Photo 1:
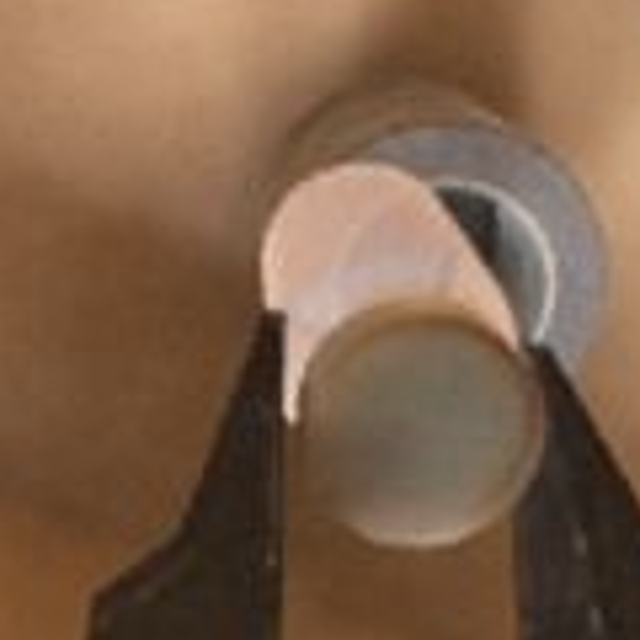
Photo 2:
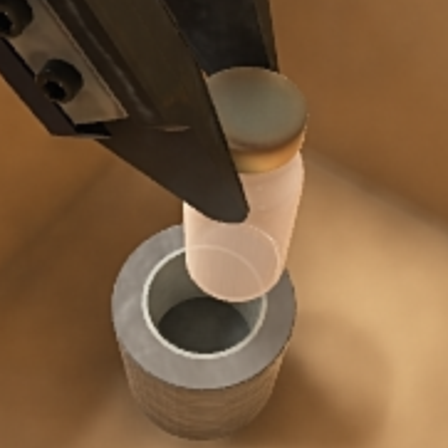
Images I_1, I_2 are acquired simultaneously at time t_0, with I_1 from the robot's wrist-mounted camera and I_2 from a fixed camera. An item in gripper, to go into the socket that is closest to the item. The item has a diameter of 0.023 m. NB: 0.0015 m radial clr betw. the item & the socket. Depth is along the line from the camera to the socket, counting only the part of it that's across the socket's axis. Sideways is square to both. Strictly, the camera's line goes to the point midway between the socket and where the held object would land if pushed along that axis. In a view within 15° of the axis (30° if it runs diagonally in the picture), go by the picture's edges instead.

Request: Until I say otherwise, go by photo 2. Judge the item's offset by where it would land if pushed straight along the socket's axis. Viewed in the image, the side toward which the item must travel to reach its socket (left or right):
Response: Left

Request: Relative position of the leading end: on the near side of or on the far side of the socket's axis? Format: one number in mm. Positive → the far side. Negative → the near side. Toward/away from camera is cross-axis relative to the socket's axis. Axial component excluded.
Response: 10.0

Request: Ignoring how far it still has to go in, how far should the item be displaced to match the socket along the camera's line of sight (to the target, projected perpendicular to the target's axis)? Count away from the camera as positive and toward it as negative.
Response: -10.0 mm

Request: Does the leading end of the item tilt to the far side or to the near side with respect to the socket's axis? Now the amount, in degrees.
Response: 0.9 degrees to the near side

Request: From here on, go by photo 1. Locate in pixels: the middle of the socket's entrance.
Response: (443, 291)

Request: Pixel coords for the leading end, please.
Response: (359, 255)

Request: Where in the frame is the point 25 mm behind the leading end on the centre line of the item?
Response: (384, 324)

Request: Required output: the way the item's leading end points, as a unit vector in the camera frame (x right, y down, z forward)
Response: [-0.11, -0.29, 0.95]

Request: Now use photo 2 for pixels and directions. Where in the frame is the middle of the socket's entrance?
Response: (204, 298)

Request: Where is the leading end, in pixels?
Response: (234, 259)

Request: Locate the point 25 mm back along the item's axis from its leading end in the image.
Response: (240, 198)

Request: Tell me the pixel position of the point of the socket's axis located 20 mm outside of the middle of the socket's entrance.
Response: (206, 255)

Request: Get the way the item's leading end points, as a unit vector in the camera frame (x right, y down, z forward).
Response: [-0.04, 0.58, 0.81]

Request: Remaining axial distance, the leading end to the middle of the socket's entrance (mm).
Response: 1.3 mm

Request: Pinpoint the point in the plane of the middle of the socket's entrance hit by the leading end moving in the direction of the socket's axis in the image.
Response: (234, 262)

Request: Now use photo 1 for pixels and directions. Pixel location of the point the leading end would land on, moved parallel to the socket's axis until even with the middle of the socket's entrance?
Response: (358, 252)
